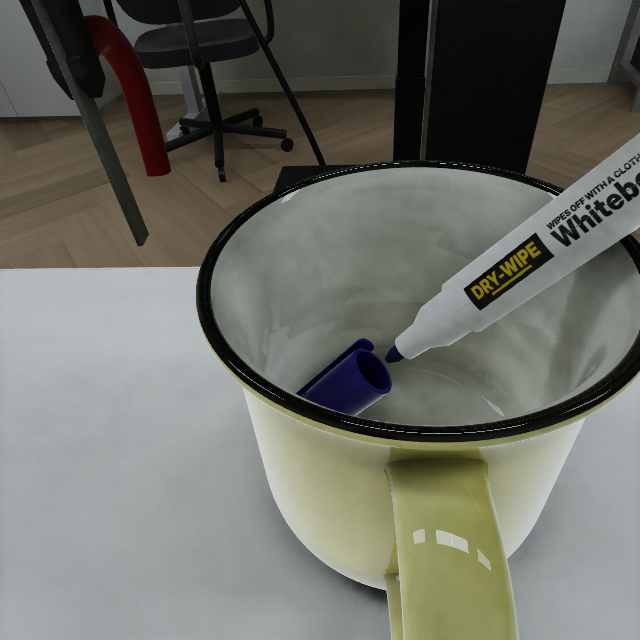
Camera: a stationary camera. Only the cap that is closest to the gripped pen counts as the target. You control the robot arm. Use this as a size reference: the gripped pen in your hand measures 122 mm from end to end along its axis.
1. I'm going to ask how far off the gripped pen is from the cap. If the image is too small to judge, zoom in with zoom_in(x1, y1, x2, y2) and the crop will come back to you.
zoom_in(320, 290, 440, 410)
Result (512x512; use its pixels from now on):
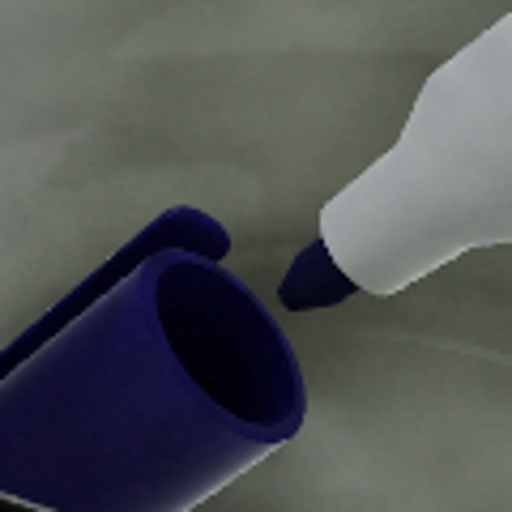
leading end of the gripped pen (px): (283, 302)
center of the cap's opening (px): (226, 341)
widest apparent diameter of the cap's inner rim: 193 px
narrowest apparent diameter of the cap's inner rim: 96 px
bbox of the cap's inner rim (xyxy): [155, 262, 295, 424]
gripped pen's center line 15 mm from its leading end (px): (443, 188)
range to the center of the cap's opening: 14.0 cm
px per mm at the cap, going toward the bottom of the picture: 14.6
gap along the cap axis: 5.4 mm
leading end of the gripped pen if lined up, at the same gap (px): (281, 300)
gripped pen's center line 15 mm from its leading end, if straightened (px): (448, 176)
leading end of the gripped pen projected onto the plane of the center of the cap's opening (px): (229, 344)

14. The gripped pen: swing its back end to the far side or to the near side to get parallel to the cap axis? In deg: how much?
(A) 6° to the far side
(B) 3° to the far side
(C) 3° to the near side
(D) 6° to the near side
A

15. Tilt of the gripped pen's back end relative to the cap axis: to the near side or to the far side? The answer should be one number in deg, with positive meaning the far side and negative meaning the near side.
-6
